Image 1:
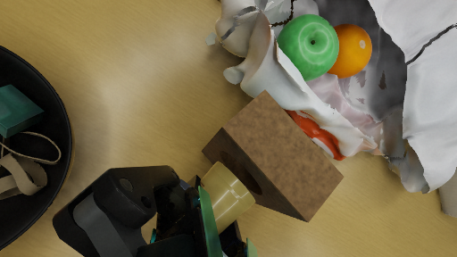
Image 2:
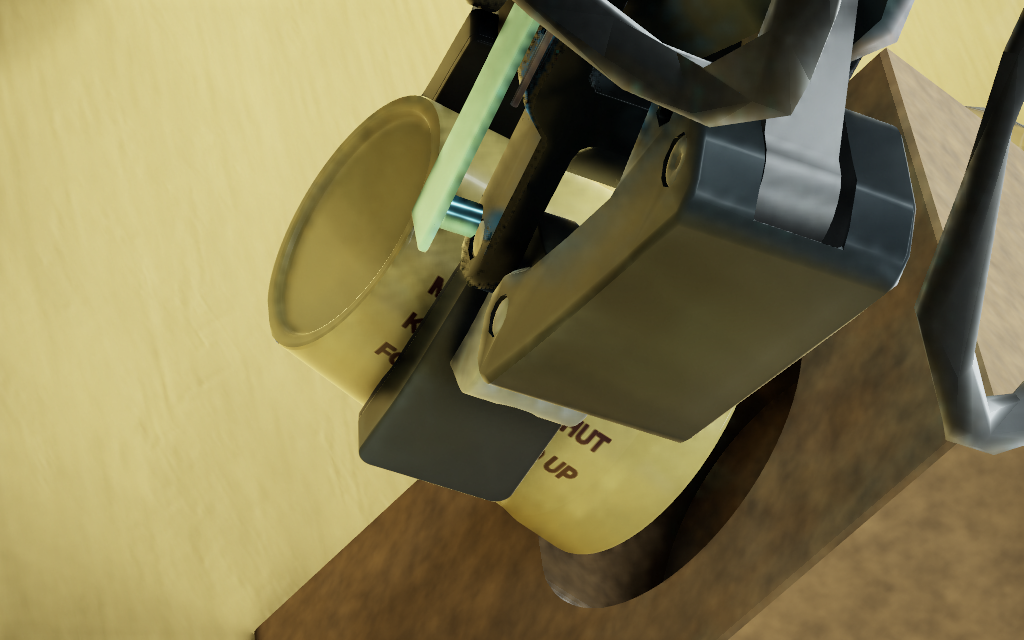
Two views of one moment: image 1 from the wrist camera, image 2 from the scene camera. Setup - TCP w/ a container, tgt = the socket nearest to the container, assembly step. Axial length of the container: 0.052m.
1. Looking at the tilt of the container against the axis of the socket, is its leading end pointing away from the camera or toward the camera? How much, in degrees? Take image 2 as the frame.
1.3 degrees toward
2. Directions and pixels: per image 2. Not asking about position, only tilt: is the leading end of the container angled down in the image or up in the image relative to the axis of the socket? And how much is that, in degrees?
3.1 degrees up
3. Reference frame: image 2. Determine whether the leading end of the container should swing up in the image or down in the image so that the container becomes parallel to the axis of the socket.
Down
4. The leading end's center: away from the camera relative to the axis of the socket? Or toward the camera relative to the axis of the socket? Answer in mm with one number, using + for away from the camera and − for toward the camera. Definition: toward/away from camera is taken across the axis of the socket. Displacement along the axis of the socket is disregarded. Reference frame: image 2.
-4
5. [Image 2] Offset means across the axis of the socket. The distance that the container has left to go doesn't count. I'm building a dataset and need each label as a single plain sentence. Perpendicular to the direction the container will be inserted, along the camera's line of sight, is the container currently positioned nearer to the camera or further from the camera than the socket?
It is positioned nearer to the camera.
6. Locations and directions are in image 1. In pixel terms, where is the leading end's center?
(235, 181)
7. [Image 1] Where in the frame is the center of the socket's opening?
(239, 172)
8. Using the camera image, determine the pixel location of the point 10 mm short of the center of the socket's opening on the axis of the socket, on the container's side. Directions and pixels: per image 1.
(231, 181)
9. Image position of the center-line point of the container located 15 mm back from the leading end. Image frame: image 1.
(222, 194)
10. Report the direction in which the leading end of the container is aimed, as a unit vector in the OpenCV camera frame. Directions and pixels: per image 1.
[0.72, -0.65, 0.24]
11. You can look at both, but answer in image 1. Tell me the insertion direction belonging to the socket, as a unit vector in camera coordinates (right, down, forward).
[0.71, -0.63, 0.30]
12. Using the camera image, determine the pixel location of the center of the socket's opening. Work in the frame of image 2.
(666, 439)
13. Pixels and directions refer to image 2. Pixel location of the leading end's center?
(647, 401)
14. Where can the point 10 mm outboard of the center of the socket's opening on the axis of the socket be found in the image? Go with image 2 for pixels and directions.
(614, 404)
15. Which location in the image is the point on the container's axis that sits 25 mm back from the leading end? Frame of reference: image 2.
(505, 319)
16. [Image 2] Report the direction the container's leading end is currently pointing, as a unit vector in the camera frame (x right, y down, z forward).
[0.78, 0.45, 0.44]
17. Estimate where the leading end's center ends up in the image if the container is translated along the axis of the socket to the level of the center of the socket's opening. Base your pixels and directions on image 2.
(689, 429)
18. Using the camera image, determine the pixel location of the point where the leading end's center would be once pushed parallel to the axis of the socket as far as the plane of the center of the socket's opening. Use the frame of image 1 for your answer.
(242, 174)
